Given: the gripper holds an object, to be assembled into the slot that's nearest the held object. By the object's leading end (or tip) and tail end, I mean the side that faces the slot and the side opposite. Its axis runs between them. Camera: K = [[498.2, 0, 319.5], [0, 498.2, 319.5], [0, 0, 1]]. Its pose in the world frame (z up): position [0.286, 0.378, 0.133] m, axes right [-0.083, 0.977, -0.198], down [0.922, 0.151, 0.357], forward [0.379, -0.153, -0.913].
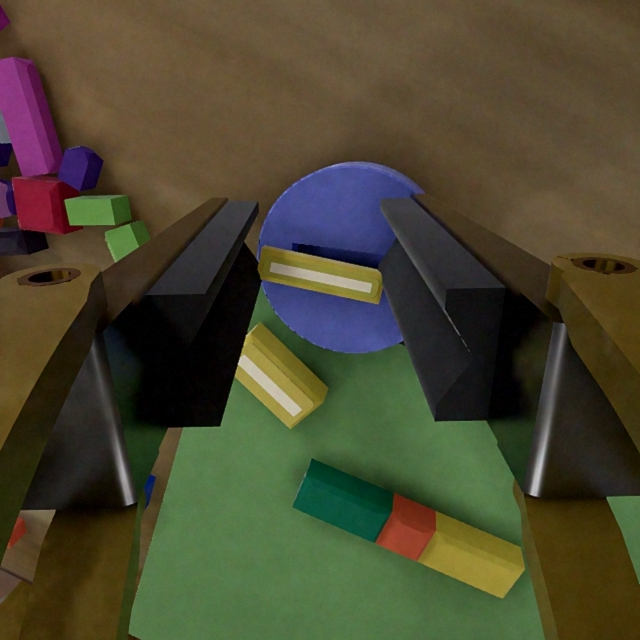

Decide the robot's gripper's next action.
Swing the object's tail end 12° left and 9° down in the image, pivoting on its leading end. Roll it 6° counterclockwise, as seen from its tail end. Move the object 7.0 mm right and 0.5 mm up in the image. Then slide it straight in.

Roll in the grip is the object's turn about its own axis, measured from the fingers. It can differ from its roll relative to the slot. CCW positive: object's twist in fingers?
-13°

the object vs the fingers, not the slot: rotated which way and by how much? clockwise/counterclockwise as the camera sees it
clockwise, 13°

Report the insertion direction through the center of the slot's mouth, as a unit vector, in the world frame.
[0.00, 0.00, -1.00]

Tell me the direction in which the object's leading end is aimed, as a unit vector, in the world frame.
[0.18, -0.20, -0.96]

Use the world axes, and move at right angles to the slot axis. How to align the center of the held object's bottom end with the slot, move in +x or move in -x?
-x

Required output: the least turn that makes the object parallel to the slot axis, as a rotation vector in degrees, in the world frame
[11, 10, 0]

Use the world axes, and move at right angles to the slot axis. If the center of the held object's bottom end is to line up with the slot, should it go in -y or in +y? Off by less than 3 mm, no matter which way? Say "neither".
+y
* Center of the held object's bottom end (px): (320, 272)
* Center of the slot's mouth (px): (349, 266)
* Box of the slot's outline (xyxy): [290, 242, 411, 290]
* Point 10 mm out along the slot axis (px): (343, 276)
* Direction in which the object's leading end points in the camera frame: [-0.02, -0.21, 0.98]
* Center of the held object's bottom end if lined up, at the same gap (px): (345, 271)
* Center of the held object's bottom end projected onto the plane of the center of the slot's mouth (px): (324, 266)
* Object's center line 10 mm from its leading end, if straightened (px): (312, 282)
